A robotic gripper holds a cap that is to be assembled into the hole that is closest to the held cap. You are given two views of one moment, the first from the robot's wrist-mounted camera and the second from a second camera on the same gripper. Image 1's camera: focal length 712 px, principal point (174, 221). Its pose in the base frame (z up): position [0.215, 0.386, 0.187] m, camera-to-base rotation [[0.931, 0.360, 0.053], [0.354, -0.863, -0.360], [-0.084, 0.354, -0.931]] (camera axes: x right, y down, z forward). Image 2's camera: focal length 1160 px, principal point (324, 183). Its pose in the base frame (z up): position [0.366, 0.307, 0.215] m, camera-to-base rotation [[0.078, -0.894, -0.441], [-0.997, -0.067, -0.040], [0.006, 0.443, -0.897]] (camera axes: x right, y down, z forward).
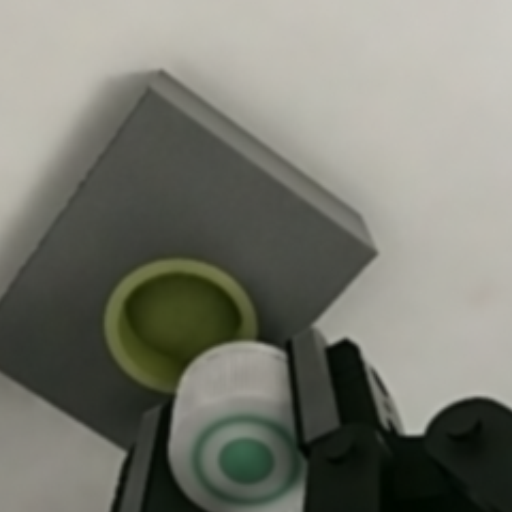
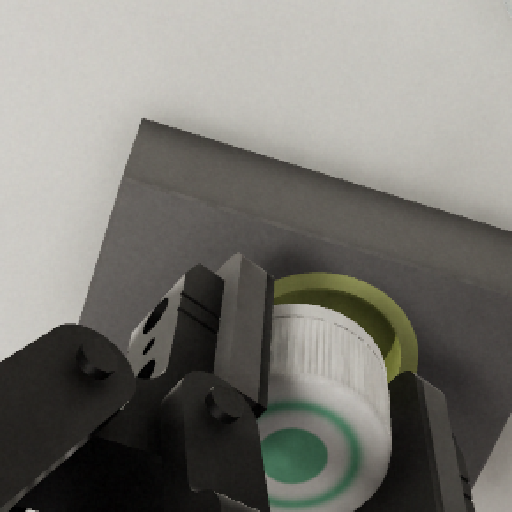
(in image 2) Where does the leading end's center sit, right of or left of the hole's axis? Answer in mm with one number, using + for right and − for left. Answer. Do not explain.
-4

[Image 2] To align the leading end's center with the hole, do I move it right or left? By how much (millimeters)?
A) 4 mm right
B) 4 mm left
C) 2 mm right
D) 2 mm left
A

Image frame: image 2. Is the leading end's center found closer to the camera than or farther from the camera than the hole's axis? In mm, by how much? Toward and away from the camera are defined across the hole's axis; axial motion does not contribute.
16 mm closer
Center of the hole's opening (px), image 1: (180, 329)
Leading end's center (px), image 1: (245, 402)
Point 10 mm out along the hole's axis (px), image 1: (177, 349)
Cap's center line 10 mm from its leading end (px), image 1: (246, 430)
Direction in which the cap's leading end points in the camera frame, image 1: [0.09, -0.34, 0.94]
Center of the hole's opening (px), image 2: (317, 359)
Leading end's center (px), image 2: (295, 378)
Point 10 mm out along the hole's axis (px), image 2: (317, 389)
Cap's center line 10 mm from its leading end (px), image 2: (294, 416)
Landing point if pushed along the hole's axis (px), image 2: (298, 288)
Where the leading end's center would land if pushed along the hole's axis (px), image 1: (244, 335)
